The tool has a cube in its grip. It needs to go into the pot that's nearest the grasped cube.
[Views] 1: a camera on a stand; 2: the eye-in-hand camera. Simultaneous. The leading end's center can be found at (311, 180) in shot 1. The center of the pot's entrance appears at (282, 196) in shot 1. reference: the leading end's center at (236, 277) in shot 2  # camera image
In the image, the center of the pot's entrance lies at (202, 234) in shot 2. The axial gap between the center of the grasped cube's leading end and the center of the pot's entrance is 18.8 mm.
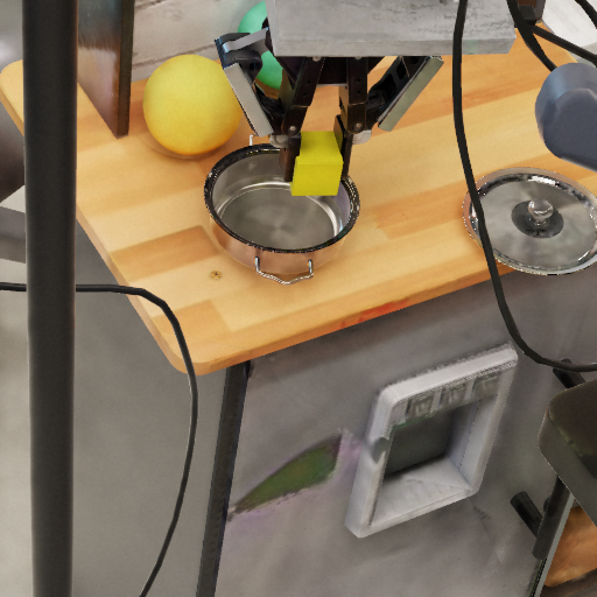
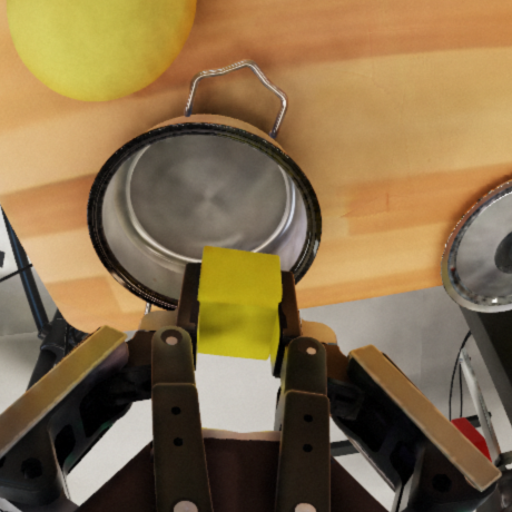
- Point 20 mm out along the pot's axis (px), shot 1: (285, 173)
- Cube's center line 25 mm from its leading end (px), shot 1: (316, 151)
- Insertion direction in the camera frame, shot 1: [-0.12, 0.68, 0.72]
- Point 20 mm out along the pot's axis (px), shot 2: (198, 265)
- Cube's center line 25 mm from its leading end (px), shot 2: (235, 324)
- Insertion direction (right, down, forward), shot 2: [-0.07, -0.58, 0.81]
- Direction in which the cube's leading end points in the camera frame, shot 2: [-0.07, -0.59, 0.80]
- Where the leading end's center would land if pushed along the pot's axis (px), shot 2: (237, 248)
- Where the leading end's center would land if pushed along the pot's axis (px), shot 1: (307, 201)
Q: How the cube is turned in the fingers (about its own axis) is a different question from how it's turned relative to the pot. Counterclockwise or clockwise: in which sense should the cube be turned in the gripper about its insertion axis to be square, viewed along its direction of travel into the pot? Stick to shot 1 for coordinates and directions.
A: Counterclockwise
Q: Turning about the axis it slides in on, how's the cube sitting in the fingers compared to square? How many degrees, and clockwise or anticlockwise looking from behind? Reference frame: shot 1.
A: 3 degrees clockwise
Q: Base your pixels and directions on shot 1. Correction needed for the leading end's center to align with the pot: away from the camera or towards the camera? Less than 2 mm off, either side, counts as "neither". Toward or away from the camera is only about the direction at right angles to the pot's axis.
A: neither
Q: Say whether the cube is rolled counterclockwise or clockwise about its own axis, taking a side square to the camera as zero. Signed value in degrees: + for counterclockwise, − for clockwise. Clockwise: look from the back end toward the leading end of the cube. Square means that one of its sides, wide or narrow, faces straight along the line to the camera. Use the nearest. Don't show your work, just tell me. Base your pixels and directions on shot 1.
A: 15
